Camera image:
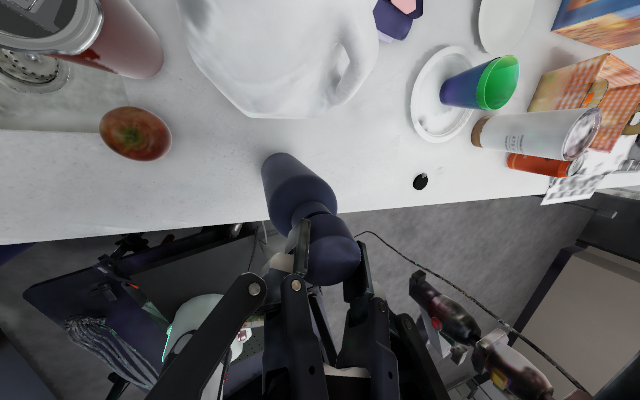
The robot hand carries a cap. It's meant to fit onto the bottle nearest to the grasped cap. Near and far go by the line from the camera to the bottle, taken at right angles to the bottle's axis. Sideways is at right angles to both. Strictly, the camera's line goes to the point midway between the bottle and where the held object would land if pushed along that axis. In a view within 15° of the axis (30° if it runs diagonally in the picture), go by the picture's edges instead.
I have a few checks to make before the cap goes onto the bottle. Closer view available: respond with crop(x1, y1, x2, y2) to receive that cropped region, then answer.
crop(270, 180, 370, 280)
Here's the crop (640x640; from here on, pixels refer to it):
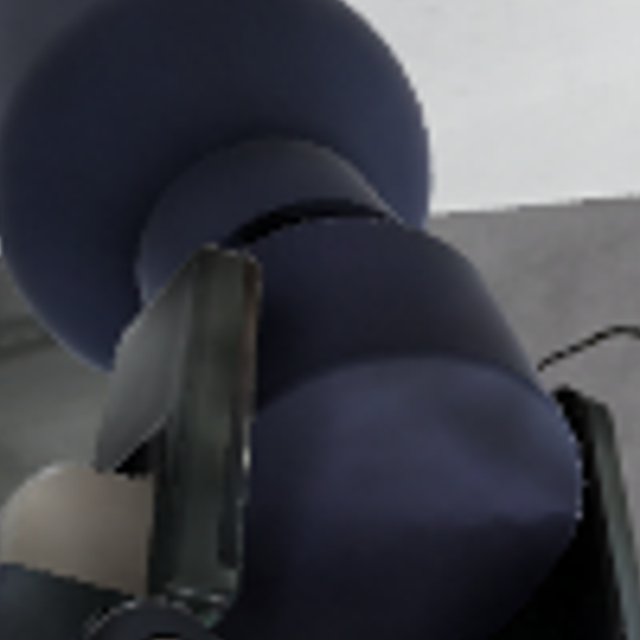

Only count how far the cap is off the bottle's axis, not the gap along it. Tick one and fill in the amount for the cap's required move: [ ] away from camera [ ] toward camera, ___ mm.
Away from camera, 1.8 mm

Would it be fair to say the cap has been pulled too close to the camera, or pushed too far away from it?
pulled

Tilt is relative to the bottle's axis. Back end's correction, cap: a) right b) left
a

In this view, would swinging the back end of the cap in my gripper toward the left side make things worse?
Yes
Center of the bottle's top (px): (307, 327)
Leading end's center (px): (333, 369)
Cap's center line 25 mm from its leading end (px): (379, 513)
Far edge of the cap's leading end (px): (404, 484)
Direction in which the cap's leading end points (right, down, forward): [-0.18, -0.41, 0.90]
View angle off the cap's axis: 37 deg
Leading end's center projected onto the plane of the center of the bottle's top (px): (301, 318)
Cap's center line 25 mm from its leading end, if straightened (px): (414, 499)
